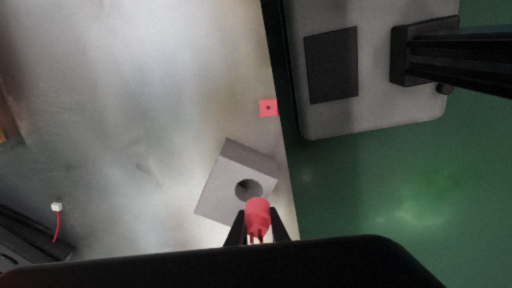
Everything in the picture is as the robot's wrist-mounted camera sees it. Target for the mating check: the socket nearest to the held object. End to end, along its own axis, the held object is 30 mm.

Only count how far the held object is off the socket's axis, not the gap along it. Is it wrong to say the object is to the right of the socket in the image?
No
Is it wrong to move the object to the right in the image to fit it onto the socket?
Yes
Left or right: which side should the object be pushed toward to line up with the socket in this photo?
left
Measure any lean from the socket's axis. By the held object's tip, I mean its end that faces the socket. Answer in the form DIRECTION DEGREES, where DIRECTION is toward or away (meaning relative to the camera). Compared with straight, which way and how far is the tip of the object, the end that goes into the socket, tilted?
toward 3.8
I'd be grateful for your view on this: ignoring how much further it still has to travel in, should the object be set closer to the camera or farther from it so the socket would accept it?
farther
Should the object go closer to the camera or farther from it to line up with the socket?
Farther
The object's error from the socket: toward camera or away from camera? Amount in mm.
Toward camera, 3.8 mm.
